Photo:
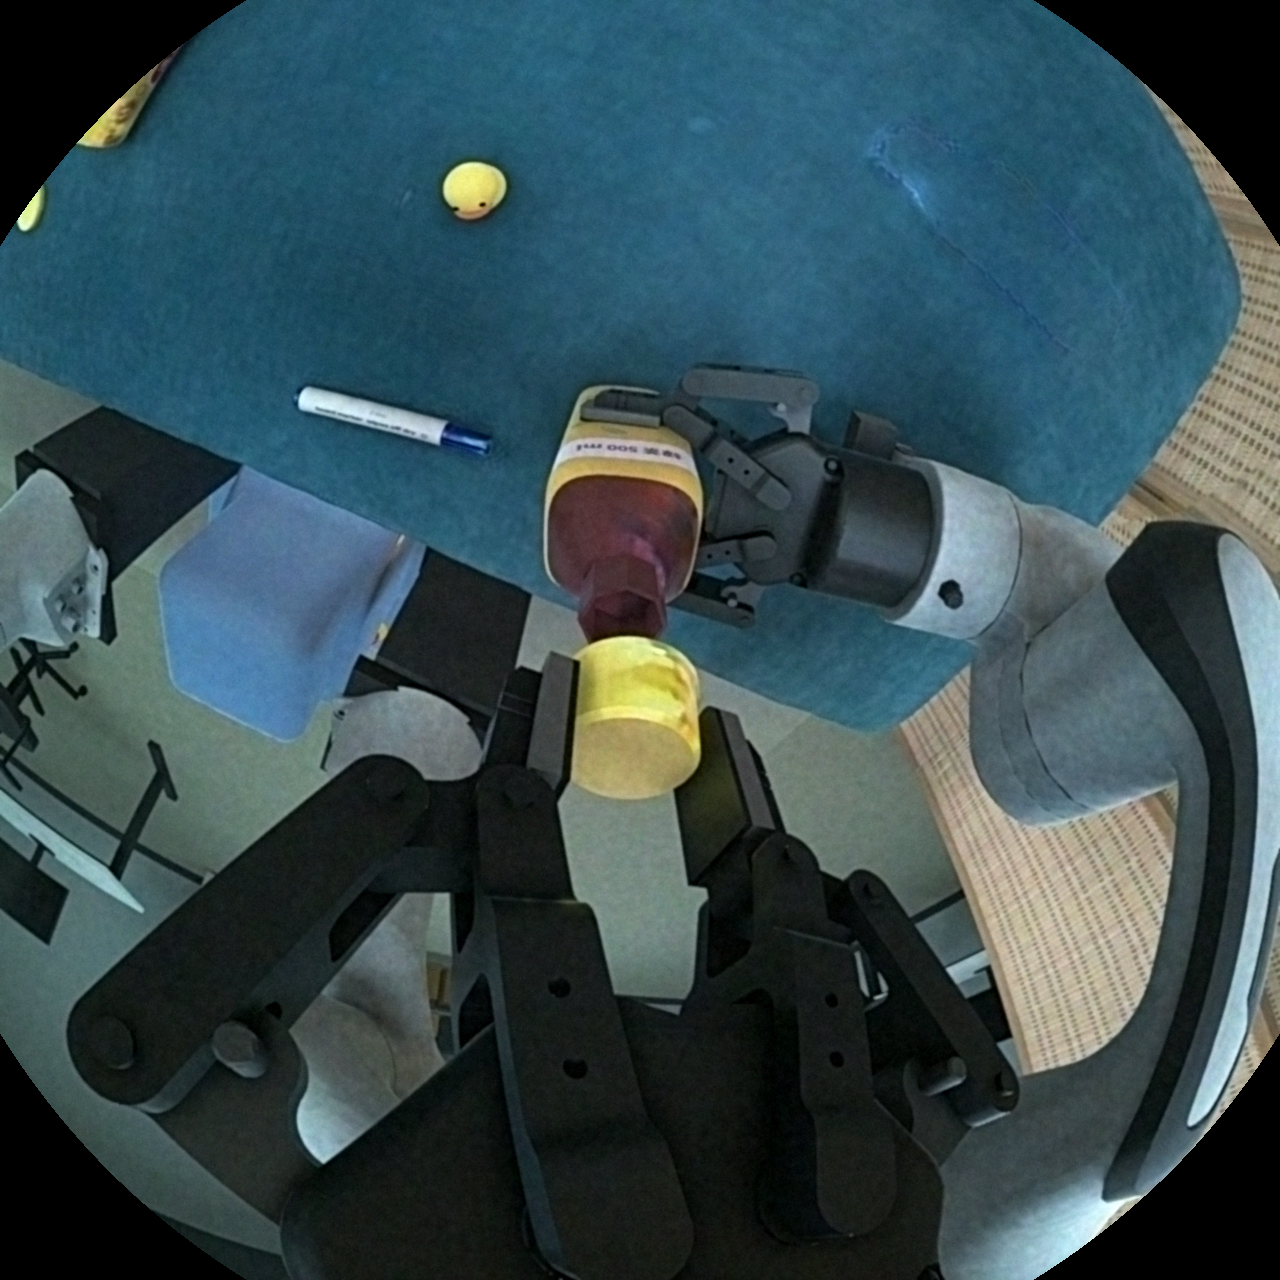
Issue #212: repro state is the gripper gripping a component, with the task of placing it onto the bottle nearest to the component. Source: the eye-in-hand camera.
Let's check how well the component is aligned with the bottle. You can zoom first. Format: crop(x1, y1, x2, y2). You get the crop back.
crop(460, 430, 890, 860)
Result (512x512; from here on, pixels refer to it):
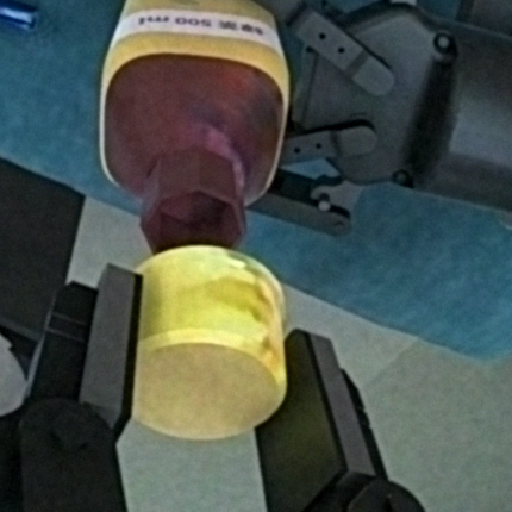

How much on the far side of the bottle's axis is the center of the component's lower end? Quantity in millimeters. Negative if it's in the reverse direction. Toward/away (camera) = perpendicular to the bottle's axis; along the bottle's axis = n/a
-9.2

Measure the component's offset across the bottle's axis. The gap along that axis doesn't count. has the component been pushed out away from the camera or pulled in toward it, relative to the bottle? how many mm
pulled in toward the camera, 9.2 mm

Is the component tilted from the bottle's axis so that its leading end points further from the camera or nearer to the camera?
Further

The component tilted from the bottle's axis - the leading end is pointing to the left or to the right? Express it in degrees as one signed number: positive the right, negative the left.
2

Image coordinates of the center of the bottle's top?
(194, 230)

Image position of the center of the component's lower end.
(202, 308)

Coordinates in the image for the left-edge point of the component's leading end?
(120, 307)

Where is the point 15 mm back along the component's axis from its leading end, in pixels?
(201, 364)

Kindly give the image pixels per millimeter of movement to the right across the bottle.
3.9

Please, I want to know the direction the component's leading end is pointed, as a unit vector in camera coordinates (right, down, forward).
[0.00, -0.61, 0.79]

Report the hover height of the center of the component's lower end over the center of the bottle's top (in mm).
37.6

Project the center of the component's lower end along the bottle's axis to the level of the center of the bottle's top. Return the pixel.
(200, 200)

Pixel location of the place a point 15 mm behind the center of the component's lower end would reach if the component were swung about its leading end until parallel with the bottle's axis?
(203, 366)

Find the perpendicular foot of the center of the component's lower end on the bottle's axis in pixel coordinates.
(194, 339)
